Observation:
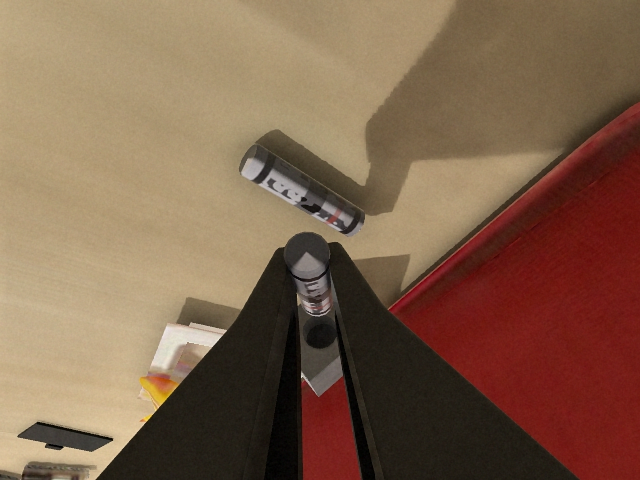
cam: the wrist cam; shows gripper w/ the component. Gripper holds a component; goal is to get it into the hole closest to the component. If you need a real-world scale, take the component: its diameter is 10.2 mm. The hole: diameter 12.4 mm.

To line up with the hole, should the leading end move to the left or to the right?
left
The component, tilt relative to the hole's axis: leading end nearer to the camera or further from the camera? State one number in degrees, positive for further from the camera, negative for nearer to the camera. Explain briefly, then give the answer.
Leading end at (317, 301)
30 mm back along its center line: (310, 271)
If it were straight, that would be at (305, 259)
The difference has a component of 13.1 px nearer to the camera
At about 3.53 px/mm, that's 13.1 / 3.53 = 3.7 mm
Its tail end leans asin(3.7 / 30) = 7° that way, so its leading end points further from the camera
So: 7
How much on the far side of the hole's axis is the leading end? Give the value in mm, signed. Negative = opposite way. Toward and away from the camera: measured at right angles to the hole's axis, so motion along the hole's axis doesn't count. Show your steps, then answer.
Leading end at (317, 301), hole at (319, 331)
Gap along the axis ≈ 22.1 mm
Pushed straight in, it lands at (323, 323)
Its miss has a component of 6.4 px further from the camera
Scale that way ≈ 2.69 px/mm
Offset = 6.4 / 2.69 = 2.4 mm
So: 2.4
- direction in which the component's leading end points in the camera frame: [0.05, 0.38, 0.92]
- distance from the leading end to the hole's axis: 3.3 mm
